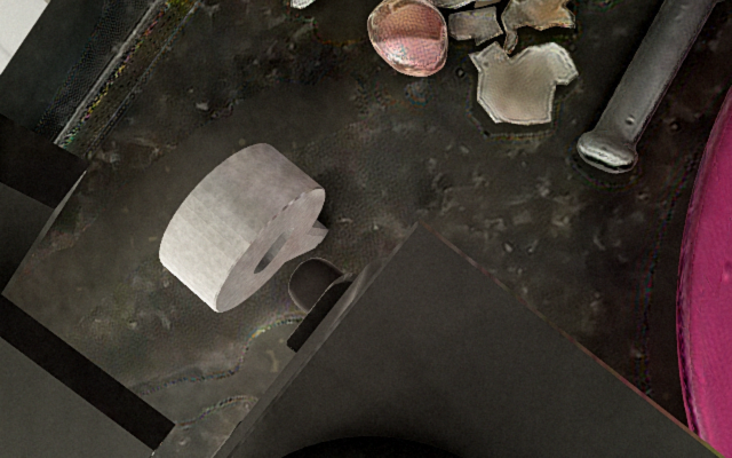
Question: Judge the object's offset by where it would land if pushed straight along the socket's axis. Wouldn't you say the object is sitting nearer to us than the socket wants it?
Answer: Yes
